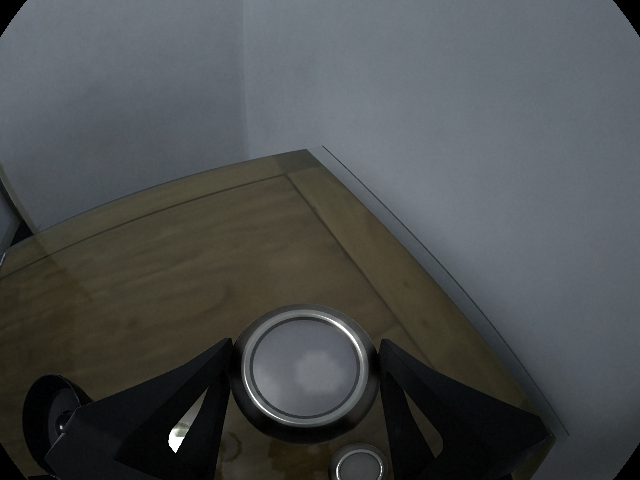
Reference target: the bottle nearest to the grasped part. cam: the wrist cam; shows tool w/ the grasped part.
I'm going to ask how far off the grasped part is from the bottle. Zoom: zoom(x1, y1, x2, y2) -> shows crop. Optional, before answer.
zoom(160, 210, 430, 480)
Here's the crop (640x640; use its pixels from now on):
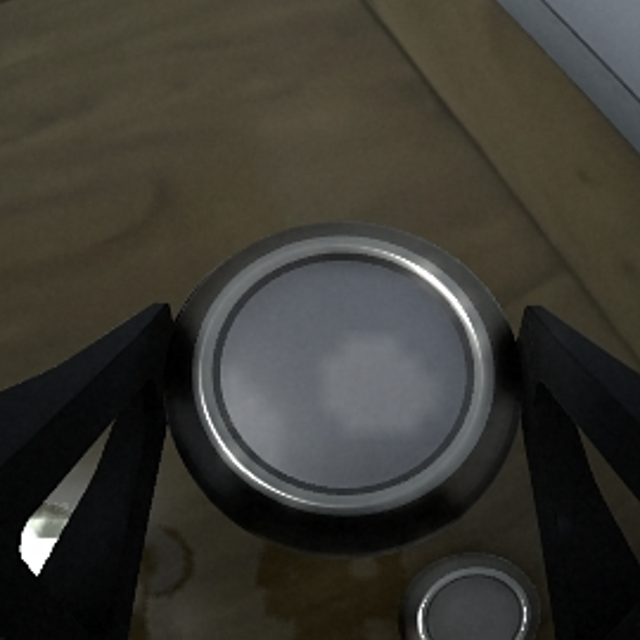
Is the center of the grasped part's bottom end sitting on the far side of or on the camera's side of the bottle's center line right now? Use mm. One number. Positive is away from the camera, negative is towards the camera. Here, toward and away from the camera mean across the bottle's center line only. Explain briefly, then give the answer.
Bottom at (343, 386), bottle at (319, 368)
Gap along the axis ≈ 1.0 mm
Pushed straight on, it lands at (343, 387)
Its miss has a component of 19.0 px towards the camera
Scale that way ≈ 5.08 px/mm
Offset = 19.0 / 5.08 = 3.7 mm
So: -3.7
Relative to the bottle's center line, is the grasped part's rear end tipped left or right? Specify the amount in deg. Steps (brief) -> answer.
Bottom at (343, 386)
10 mm back along its center line: (343, 371)
If it were straight, that would be at (344, 371)
The difference has a component of 1.1 px left
At about 6.04 px/mm, that's 1.1 / 6.04 = 0.2 mm
Its rear end leans asin(0.2 / 10) = 1° that way, so its bottom points right
So: left, 1 degree
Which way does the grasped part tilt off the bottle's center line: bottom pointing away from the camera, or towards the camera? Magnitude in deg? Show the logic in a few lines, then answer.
If it were straight, the grasped part would be seen about 14° from end-on
It's seen about 15° from end-on
Its rear end leans 15 - 14 = 1° away from the camera, so its bottom points towards the camera
So: towards, 1 degree
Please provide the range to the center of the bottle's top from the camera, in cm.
11.8 cm
